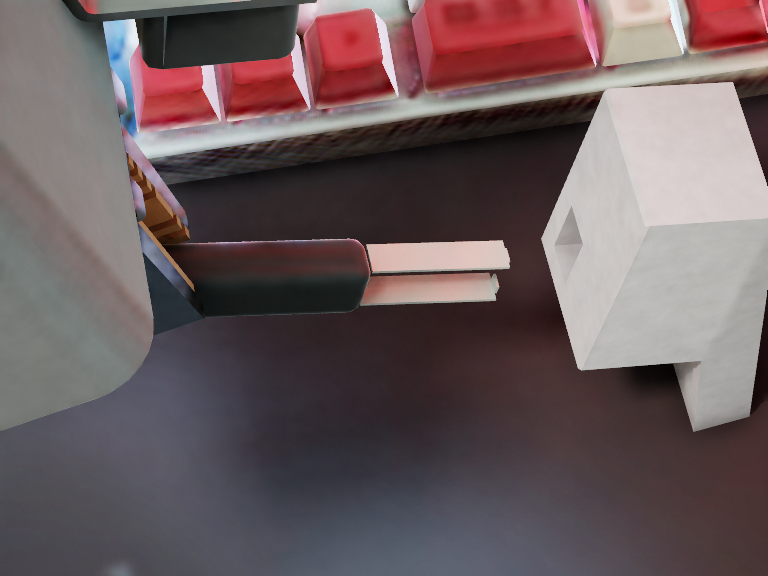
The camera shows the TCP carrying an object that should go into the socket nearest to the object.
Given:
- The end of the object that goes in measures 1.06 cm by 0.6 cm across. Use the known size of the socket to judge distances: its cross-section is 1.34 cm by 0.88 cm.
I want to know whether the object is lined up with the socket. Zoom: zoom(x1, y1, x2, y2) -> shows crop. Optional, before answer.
zoom(330, 40, 700, 410)
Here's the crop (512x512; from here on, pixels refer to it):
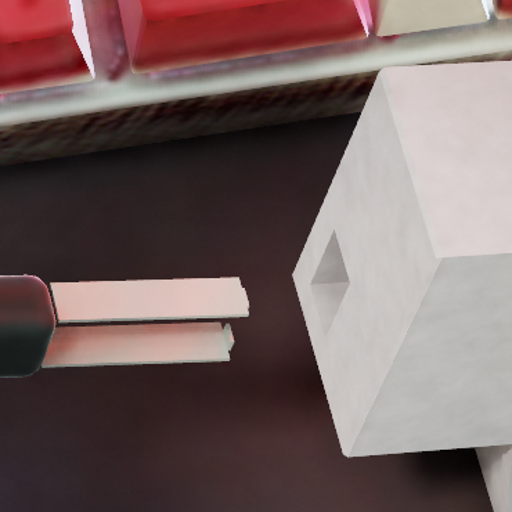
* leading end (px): [237, 319]
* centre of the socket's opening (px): [329, 283]
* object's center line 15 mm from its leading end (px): [129, 322]
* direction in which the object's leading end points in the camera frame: [0.96, -0.03, 0.29]
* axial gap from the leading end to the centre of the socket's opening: 15 mm
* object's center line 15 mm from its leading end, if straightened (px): [129, 326]
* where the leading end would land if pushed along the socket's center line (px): [346, 311]

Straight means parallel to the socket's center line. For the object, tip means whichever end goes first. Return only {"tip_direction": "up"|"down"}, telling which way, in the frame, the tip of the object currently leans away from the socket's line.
{"tip_direction": "down"}

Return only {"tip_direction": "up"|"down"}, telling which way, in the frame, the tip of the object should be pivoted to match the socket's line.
{"tip_direction": "up"}

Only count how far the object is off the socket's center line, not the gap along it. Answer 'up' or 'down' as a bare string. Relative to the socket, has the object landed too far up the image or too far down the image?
down

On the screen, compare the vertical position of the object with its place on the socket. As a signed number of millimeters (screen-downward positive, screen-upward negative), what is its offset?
+4 mm

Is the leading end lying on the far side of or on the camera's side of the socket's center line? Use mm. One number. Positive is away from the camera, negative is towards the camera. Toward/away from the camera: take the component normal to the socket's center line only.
-6

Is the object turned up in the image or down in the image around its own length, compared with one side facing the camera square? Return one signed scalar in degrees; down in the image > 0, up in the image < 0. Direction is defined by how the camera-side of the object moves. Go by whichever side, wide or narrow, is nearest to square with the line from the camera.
-36
